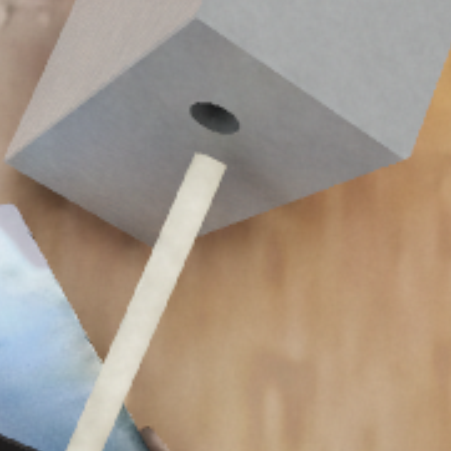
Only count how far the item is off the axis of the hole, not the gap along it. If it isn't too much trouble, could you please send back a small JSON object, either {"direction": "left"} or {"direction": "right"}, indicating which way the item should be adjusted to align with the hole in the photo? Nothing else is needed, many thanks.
{"direction": "left"}
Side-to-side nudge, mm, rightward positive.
-1.7 mm
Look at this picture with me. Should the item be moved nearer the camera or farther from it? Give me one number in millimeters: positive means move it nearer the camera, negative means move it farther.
+7.1 mm
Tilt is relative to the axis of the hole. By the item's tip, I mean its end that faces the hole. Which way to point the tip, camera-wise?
Away from the camera.
